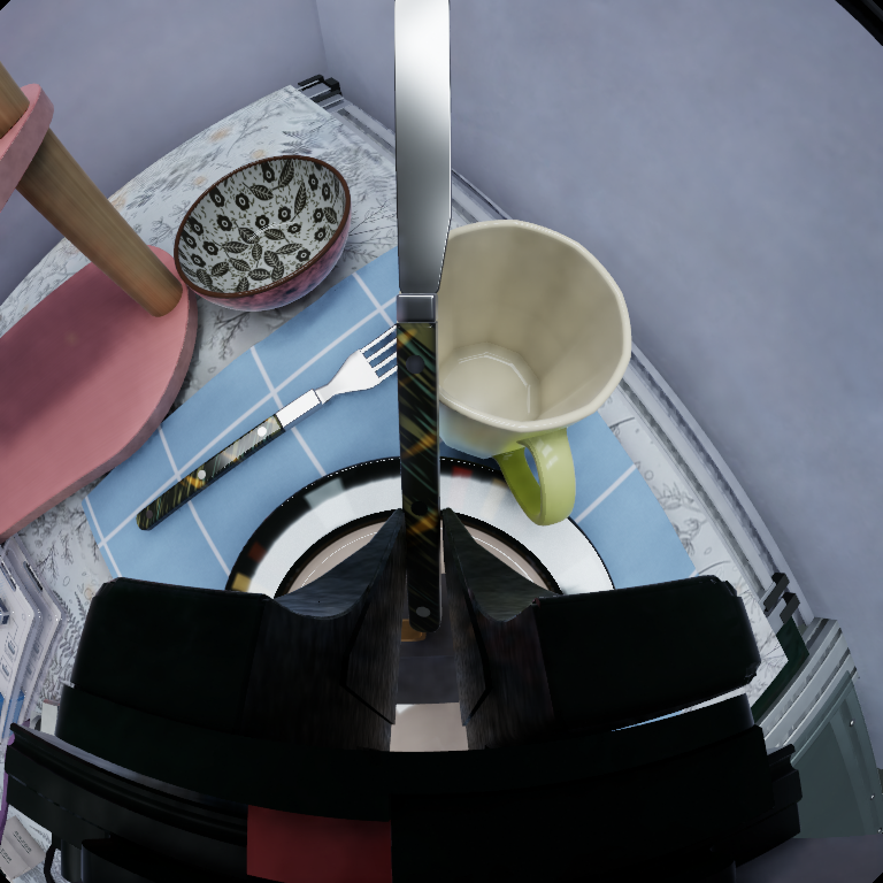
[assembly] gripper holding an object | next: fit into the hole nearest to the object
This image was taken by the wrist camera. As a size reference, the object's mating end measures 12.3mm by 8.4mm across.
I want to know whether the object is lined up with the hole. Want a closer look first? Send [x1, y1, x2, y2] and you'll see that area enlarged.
[350, 550, 480, 680]
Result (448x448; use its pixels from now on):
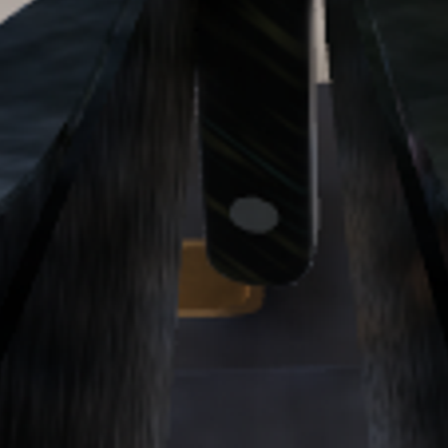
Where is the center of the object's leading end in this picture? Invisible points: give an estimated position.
(263, 267)
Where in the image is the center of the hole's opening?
(187, 277)
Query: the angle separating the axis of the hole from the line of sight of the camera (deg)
44°
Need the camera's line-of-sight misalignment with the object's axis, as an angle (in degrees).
43°
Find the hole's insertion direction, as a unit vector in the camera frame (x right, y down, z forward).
[0.00, 0.93, 0.36]
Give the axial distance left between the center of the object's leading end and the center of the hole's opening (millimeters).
4 mm
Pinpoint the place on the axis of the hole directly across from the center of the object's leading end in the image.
(185, 256)
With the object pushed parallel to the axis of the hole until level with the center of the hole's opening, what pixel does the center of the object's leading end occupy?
(263, 288)
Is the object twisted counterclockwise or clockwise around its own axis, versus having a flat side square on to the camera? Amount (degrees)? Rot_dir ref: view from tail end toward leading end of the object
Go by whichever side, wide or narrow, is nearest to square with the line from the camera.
Clockwise, 10°
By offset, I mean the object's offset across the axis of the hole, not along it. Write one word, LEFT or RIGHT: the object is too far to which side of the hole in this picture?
RIGHT
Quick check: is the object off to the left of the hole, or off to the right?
It's off to the right.
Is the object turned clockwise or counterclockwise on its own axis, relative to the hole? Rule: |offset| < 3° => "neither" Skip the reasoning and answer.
Clockwise
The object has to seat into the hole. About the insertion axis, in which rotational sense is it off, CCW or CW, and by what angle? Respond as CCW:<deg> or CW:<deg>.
CW:10
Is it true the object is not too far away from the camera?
Yes
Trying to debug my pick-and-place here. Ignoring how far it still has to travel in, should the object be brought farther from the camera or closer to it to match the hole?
Farther
